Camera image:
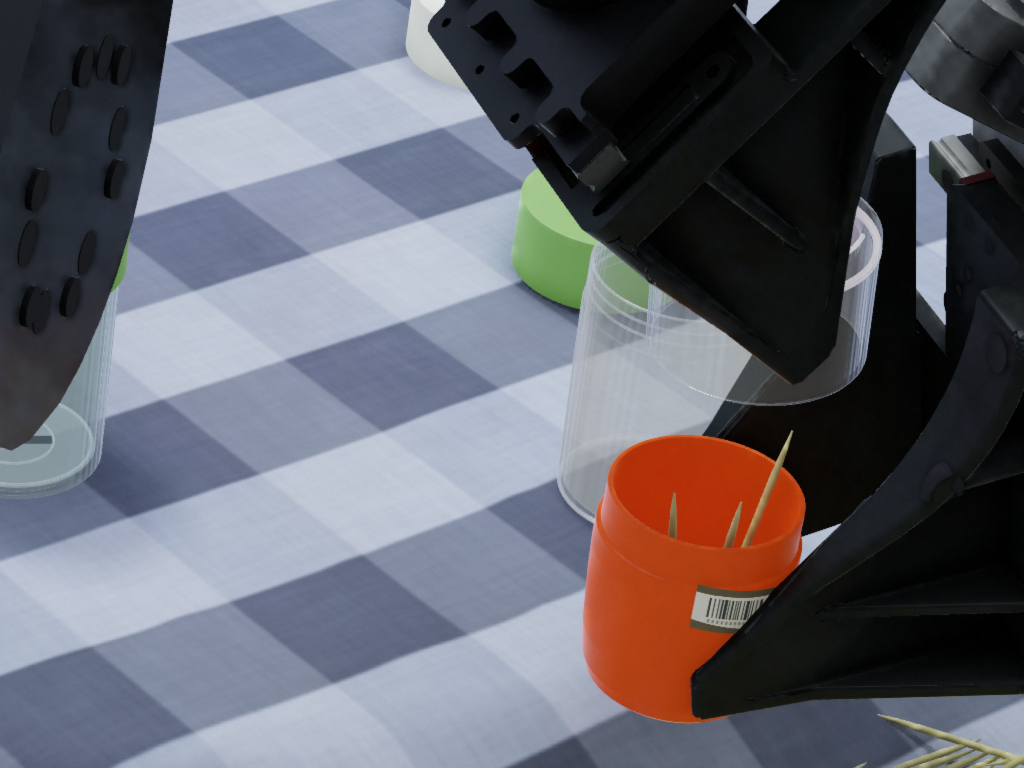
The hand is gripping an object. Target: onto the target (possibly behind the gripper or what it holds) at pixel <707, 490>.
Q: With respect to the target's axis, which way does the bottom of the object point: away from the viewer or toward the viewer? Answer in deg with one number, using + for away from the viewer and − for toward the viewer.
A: 2

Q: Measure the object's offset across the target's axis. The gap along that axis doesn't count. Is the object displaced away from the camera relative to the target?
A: Yes

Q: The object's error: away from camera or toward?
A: Away from the camera.

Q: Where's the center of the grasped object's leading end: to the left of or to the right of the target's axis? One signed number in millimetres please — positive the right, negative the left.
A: 4.3

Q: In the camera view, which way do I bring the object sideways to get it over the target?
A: To the left
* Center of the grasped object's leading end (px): x=756, y=344
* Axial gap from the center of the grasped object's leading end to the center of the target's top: 38.1 mm
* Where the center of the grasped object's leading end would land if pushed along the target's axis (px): x=727, y=487
